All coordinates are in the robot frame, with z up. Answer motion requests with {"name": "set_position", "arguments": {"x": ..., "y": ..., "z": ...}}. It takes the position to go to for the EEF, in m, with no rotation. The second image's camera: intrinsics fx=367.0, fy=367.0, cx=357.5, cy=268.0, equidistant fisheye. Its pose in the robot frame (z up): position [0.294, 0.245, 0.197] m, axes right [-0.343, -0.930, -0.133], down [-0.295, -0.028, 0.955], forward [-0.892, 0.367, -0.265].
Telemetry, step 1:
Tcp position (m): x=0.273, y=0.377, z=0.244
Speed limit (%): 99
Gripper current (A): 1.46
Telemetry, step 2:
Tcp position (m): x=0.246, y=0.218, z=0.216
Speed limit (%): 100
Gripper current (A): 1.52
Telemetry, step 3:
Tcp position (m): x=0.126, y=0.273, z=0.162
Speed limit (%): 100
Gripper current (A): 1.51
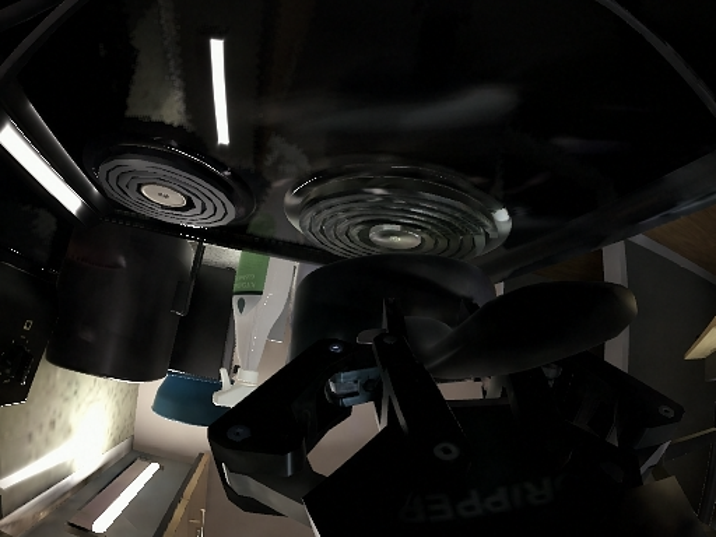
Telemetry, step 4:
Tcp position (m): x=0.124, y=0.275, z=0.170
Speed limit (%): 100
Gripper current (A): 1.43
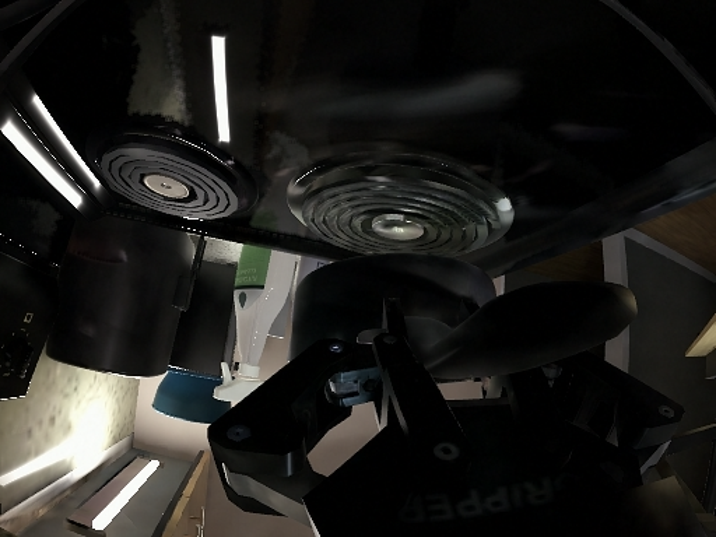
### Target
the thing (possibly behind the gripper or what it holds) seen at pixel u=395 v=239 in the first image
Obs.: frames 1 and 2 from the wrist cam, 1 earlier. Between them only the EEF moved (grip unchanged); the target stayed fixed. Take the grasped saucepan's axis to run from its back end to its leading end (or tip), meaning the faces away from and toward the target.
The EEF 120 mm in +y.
{"name": "set_position", "arguments": {"x": 0.124, "y": 0.395, "z": 0.170}}

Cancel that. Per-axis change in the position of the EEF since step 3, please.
x=-0.002, y=0.002, z=0.008
